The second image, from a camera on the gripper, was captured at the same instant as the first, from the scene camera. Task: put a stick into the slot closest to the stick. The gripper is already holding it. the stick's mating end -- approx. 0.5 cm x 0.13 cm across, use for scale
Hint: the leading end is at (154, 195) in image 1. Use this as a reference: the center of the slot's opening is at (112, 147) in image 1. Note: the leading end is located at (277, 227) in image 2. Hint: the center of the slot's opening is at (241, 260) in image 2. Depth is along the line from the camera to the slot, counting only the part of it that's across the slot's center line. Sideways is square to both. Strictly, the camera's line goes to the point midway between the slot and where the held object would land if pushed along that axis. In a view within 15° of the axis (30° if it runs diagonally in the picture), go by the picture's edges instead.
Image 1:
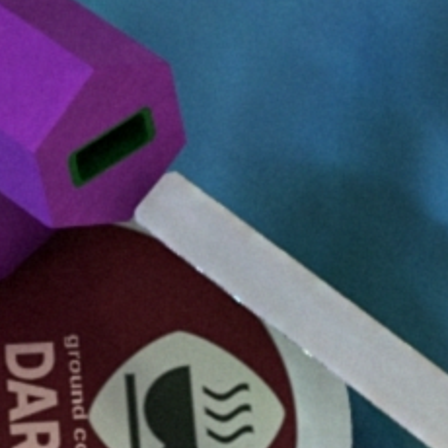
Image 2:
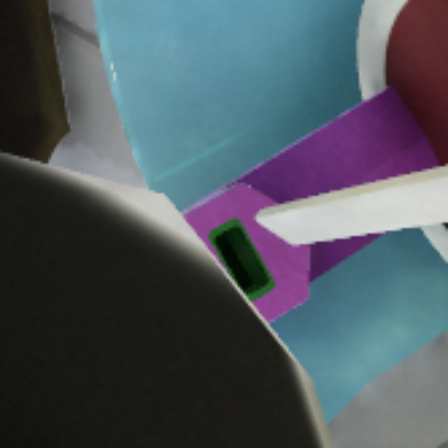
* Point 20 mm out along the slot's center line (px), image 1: (280, 265)
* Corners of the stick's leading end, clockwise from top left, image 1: (170, 166), (179, 173), (137, 223), (129, 216)
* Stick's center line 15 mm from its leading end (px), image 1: (276, 290)
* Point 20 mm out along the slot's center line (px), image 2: (278, 252)
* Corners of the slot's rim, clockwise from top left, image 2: (212, 238), (238, 223), (271, 282), (245, 297)
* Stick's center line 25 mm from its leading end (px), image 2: (337, 217)
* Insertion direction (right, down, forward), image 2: [-0.34, 0.15, 0.93]
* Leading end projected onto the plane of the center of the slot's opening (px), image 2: (272, 228)
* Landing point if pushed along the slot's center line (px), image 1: (133, 180)

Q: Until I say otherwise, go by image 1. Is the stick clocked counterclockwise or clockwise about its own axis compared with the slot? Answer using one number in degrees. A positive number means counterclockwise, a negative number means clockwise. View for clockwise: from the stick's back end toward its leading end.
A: +27

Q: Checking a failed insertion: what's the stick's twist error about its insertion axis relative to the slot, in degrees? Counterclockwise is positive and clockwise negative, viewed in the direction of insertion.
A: 27°

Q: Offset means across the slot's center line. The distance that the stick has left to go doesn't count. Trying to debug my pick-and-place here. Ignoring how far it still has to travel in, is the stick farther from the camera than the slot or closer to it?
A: Farther

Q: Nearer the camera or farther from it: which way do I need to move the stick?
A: Nearer the camera.

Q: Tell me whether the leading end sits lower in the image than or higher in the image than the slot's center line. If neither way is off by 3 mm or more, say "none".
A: none

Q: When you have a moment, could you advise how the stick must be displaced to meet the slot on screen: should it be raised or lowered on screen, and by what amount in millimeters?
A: Raised, 1.1 mm

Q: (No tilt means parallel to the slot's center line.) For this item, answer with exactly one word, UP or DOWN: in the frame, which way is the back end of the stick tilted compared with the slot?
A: DOWN

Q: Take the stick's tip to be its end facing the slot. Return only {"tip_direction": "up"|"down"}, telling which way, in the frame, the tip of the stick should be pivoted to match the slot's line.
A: {"tip_direction": "down"}
